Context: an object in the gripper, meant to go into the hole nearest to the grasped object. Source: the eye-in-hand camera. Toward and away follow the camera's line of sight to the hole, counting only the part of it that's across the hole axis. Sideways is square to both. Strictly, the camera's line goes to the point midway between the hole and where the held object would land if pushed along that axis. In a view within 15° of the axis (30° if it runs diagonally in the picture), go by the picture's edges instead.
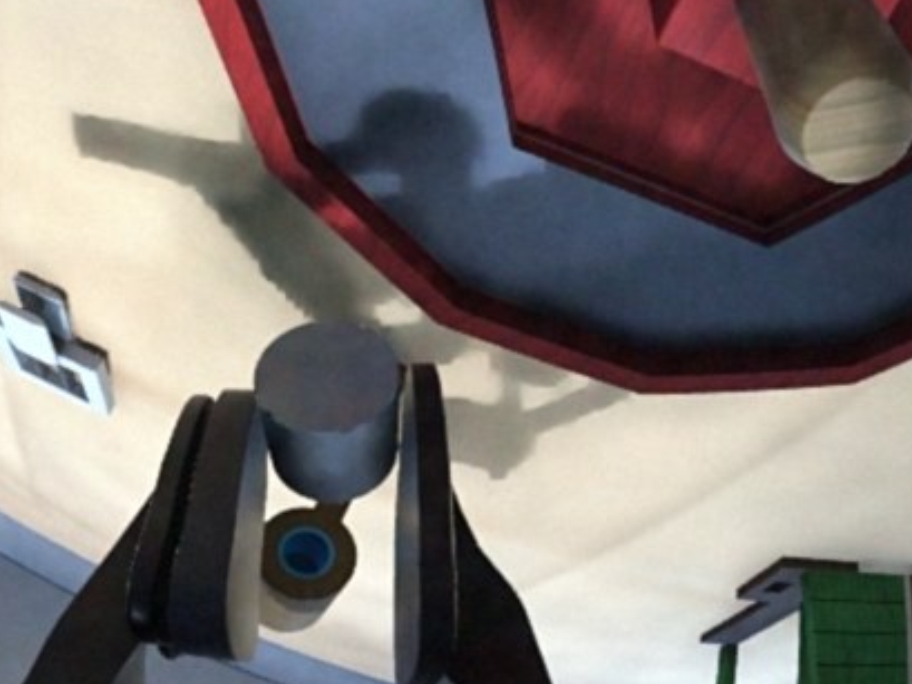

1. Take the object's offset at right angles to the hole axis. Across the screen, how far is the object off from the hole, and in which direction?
0.9 mm to the right
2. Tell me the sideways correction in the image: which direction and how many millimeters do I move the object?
Left, 0.9 mm
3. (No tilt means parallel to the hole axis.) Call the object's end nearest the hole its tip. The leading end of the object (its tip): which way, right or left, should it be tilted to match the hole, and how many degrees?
Left, 14°
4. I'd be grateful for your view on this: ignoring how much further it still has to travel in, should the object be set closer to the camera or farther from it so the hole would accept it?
closer
